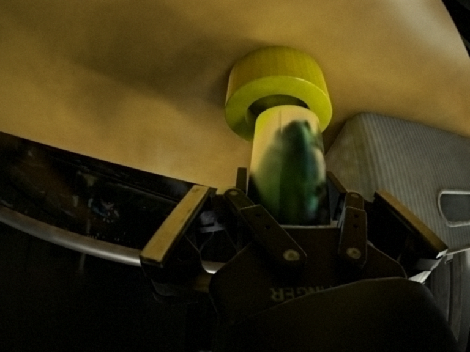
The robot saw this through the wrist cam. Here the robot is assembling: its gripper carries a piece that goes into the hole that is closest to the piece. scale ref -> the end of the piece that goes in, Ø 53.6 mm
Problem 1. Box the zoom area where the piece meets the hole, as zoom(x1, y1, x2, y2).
zoom(160, 40, 400, 280)
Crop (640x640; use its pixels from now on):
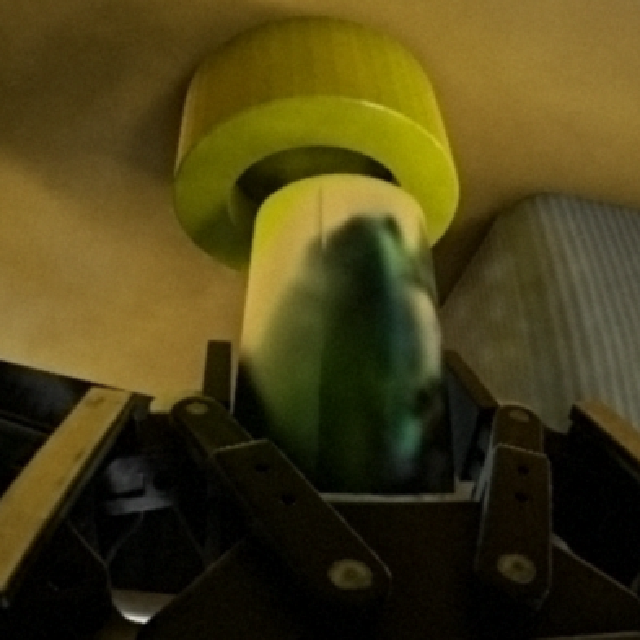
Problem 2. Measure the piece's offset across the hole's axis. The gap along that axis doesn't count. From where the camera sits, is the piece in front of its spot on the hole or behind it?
in front
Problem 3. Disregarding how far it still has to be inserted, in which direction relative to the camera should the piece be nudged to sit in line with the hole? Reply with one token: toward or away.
away
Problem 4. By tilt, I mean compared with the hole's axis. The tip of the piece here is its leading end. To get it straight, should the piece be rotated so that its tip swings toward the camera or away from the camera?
Away from the camera
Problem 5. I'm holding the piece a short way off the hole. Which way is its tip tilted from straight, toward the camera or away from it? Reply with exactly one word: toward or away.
toward
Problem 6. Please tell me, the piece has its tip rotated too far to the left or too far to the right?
Too far to the right.
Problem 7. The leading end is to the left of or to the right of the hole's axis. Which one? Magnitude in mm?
Right, 7 mm
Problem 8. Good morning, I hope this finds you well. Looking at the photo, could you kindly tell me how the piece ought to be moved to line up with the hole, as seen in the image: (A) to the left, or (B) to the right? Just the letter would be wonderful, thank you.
A
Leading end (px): x=340, y=214
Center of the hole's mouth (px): x=316, y=209
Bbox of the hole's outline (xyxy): [228, 145, 403, 260]
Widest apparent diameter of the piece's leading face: 158 px
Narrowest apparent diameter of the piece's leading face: 78 px
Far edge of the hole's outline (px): x=320, y=260
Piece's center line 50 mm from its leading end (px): x=341, y=374
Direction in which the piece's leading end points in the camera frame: [0.07, -0.97, 0.25]
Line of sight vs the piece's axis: 60°
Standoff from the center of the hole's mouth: 5 mm
